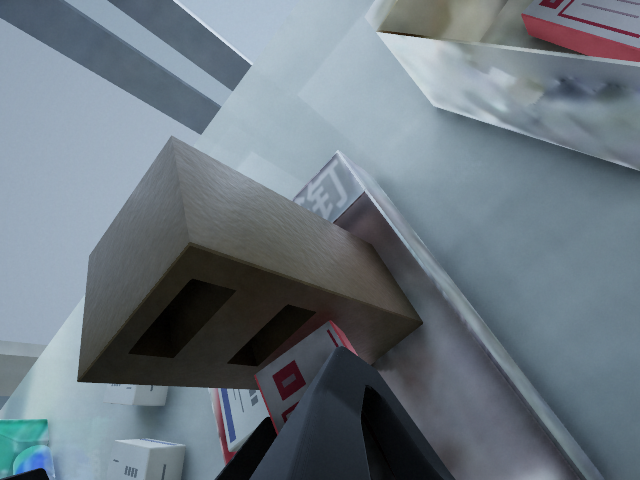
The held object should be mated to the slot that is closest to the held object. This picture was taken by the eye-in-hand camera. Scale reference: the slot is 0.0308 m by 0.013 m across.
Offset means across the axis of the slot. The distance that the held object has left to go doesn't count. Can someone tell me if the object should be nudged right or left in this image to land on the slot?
It should be nudged left.
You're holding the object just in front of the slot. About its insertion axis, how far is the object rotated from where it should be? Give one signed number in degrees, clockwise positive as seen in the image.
+20.2°
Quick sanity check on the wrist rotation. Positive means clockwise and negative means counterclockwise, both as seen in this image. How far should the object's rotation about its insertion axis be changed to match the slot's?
-20.2°
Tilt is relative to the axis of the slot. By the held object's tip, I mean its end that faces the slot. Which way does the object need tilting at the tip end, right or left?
Right
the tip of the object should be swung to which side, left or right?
right
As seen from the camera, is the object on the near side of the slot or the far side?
far
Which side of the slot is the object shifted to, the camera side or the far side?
The far side, 7.9 mm.
